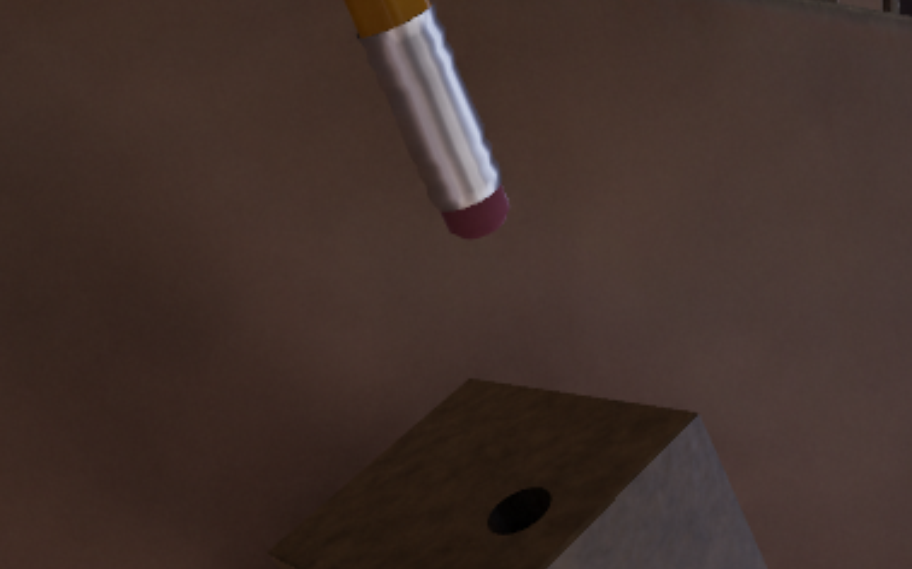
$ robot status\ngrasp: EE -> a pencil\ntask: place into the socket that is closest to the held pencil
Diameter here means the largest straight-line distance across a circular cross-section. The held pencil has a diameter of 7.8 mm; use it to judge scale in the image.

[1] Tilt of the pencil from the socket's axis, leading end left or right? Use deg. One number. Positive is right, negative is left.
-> -3

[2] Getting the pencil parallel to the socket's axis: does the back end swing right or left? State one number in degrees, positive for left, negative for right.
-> 3

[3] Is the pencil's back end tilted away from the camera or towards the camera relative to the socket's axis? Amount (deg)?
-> 6 degrees towards

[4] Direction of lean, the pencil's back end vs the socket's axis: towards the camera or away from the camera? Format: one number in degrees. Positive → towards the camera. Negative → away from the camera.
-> 6

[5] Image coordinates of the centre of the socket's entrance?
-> [519, 510]

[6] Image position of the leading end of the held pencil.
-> [483, 227]

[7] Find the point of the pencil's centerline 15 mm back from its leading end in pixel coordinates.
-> [425, 90]

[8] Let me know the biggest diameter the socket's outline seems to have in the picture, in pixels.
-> 71

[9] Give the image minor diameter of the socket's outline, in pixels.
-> 37

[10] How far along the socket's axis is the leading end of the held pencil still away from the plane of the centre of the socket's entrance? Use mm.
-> 32.9 mm

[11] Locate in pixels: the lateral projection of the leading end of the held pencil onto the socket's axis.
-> [385, 275]

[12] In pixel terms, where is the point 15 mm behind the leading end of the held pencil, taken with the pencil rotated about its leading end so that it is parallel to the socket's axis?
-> [414, 92]

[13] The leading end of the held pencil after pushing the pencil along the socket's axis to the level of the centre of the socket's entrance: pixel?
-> [606, 471]

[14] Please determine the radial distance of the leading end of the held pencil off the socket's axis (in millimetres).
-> 11.4
